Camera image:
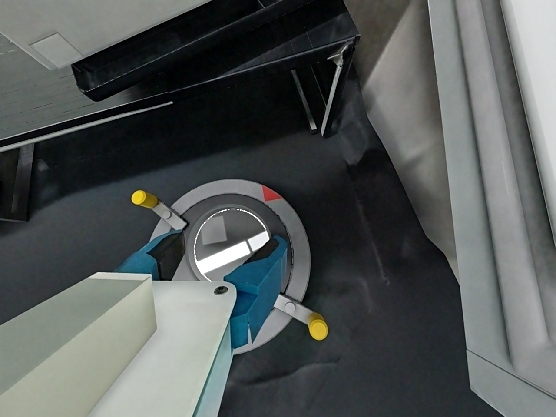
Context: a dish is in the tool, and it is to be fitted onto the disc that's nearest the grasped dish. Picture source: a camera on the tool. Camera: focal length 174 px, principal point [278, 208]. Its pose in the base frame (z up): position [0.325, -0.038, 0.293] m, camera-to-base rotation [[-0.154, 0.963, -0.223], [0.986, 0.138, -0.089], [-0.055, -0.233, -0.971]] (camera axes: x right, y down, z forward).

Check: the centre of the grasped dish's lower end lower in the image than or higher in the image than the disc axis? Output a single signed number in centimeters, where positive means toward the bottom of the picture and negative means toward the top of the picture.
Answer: -1.14
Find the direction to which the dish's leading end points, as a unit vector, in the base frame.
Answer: [-0.09, 0.01, -1.00]
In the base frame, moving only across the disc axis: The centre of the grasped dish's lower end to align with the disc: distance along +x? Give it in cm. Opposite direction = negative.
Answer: 1.43
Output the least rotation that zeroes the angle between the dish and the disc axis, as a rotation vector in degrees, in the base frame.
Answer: [-1, -5, 0]
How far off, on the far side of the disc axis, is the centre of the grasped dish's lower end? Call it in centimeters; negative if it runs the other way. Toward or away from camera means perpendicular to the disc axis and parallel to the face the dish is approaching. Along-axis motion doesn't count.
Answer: -1.63
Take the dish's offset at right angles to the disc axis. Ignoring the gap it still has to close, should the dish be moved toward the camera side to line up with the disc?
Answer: No
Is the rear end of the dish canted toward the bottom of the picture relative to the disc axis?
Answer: yes
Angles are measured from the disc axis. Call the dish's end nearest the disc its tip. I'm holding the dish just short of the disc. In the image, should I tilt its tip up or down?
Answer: Down
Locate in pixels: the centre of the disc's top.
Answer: [225, 257]
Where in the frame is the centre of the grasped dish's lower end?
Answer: [231, 247]
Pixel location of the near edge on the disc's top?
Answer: [292, 254]
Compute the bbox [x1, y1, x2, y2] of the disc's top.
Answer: [160, 193, 292, 332]
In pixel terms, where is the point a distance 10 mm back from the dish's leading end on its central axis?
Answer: [228, 247]
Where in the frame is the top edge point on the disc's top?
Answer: [227, 193]
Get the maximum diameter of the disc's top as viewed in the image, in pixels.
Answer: 141 px
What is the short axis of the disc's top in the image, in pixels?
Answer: 129 px
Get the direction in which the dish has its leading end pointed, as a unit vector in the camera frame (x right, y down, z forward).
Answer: [0.08, 0.14, 0.99]
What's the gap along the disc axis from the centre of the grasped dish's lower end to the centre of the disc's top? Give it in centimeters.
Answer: Can't tell exactly from this far: about 1.20 to 3.70 cm. A closer look would settle it.
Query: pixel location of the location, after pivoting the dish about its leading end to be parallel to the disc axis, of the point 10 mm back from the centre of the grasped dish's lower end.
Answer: [228, 247]
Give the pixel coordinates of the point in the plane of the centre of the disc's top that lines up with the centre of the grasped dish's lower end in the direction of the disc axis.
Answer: [238, 247]
